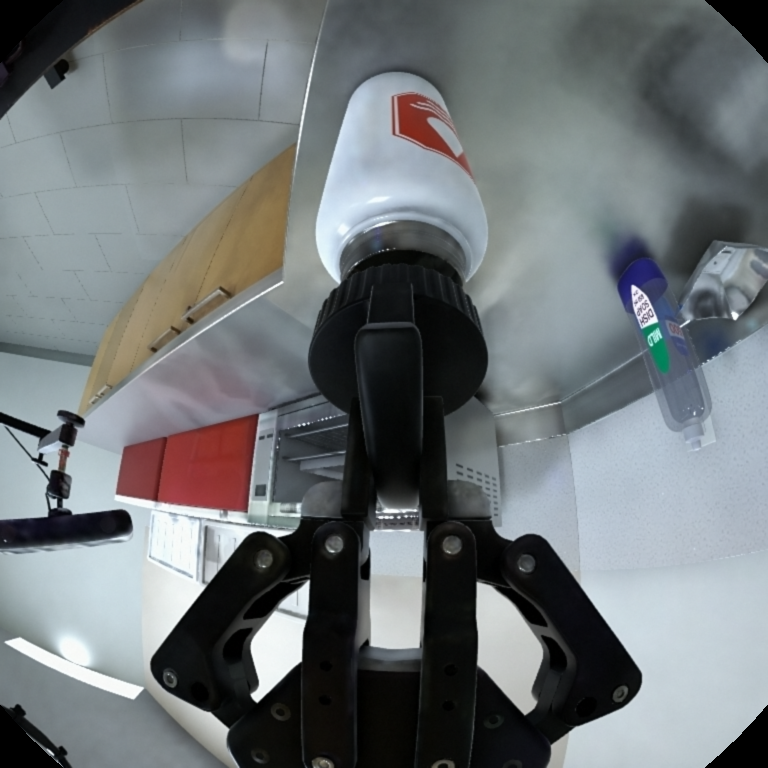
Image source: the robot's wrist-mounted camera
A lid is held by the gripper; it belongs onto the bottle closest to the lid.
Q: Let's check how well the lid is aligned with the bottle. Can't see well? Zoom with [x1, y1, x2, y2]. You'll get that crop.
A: [180, 170, 540, 530]
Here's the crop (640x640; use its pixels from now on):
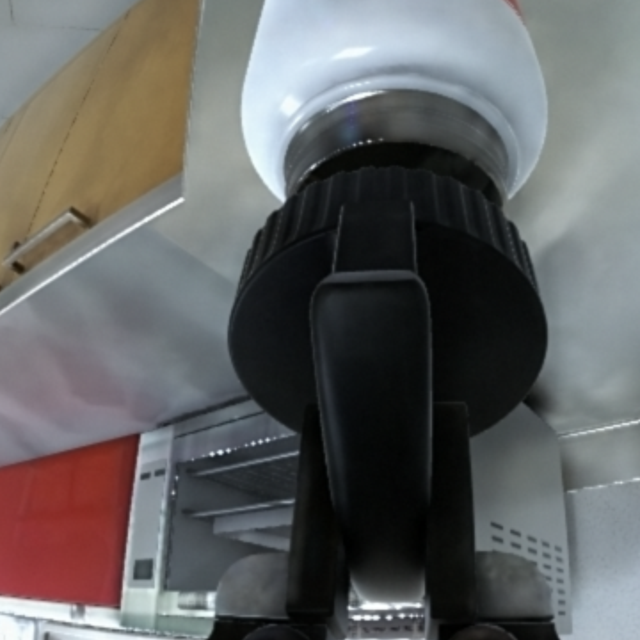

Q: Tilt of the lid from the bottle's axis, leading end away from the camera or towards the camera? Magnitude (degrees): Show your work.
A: If it were straight, the lid would be seen about 57° from end-on
It's seen about 39° from end-on
Its tail end leans 57 - 39 = 18° towards the camera, so its leading end points away from the camera
So: away, 18 degrees

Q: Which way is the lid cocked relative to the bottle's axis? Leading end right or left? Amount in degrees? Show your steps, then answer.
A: Leading end at (388, 297)
50 mm back along its center line: (387, 473)
If it were straight, that would be at (389, 507)
The difference has a component of 0.8 px left
At about 5.25 px/mm, that's 0.8 / 5.25 = 0.2 mm
Its tail end leans asin(0.2 / 50) = 0° that way
So: 0 degrees

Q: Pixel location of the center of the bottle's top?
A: (397, 219)

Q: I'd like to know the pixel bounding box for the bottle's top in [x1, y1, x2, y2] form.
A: [287, 139, 510, 281]

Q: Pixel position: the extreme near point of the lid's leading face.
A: (384, 164)

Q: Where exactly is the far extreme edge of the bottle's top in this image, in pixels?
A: (398, 282)

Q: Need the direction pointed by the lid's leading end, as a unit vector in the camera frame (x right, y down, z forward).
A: [0.03, -0.72, 0.69]

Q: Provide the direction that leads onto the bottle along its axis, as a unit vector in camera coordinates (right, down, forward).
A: [0.01, -0.91, 0.42]

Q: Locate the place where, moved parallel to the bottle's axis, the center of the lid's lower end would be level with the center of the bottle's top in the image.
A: (387, 220)

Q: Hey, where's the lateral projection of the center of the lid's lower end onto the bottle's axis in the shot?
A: (399, 296)
